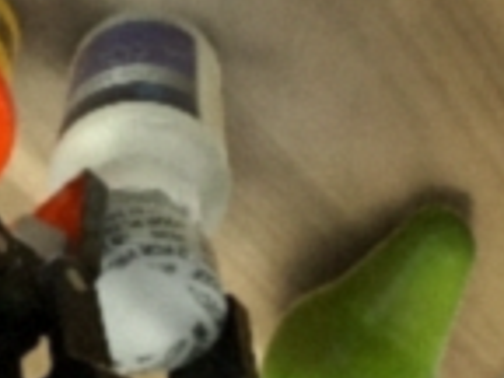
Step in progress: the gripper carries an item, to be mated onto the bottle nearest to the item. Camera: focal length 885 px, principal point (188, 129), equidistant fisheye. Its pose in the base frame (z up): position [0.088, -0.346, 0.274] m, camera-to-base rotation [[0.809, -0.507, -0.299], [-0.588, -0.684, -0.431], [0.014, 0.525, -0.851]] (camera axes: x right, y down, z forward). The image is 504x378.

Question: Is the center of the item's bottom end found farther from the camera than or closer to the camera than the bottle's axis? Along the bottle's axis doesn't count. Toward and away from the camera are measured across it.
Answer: farther
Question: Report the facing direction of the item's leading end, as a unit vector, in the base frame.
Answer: [-0.01, -0.01, -1.00]
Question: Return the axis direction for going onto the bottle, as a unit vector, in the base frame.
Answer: [0.00, 0.00, -1.00]
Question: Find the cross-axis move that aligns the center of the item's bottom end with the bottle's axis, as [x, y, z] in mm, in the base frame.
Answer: [3.1, 3.9, 0.0]
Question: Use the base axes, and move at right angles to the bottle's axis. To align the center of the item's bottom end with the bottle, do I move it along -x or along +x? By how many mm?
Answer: +x, 3 mm
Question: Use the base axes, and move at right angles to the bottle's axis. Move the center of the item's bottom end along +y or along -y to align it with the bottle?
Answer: +y
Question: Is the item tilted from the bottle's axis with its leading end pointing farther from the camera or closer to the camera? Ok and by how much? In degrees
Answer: farther, 1°
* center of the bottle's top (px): (135, 241)
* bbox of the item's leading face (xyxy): [54, 199, 216, 323]
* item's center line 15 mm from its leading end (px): (133, 308)
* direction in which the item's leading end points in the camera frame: [-0.02, -0.51, 0.86]
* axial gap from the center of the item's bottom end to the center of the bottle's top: 3 mm
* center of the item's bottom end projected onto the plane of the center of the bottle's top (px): (135, 258)
